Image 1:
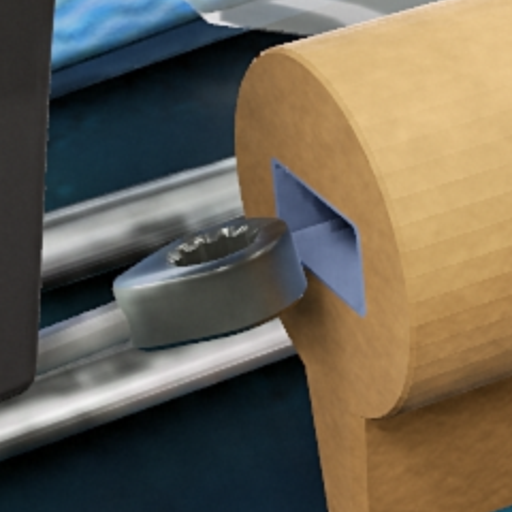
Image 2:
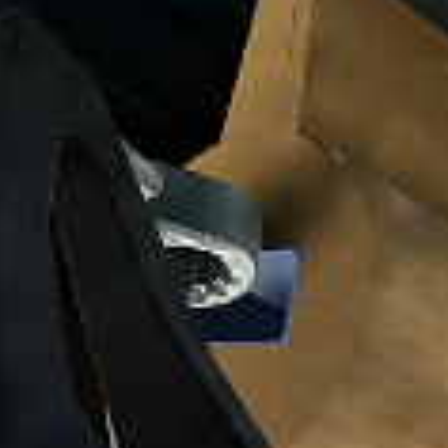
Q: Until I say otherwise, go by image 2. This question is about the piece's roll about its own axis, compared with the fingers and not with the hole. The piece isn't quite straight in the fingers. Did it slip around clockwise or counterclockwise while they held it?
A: It slipped around clockwise, 10 degrees.

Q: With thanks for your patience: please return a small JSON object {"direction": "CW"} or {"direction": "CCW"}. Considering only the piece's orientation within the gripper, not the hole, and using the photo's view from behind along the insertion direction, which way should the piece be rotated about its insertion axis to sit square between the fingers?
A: {"direction": "CCW"}

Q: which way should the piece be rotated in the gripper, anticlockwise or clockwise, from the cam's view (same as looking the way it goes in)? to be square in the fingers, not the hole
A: anticlockwise

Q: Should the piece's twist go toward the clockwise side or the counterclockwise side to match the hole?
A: clockwise

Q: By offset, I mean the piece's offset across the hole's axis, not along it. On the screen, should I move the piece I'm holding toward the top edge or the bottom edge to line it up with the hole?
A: bottom

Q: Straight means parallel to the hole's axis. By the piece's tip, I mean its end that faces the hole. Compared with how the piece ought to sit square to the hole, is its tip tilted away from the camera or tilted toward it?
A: Away from the camera

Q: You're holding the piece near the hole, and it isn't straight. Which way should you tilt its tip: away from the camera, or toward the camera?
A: toward

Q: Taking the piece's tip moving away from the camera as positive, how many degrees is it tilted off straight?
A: 2°

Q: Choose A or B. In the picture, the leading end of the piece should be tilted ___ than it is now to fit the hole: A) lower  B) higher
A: B

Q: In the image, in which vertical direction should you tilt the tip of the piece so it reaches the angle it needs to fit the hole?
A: Up

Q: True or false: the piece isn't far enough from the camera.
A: True
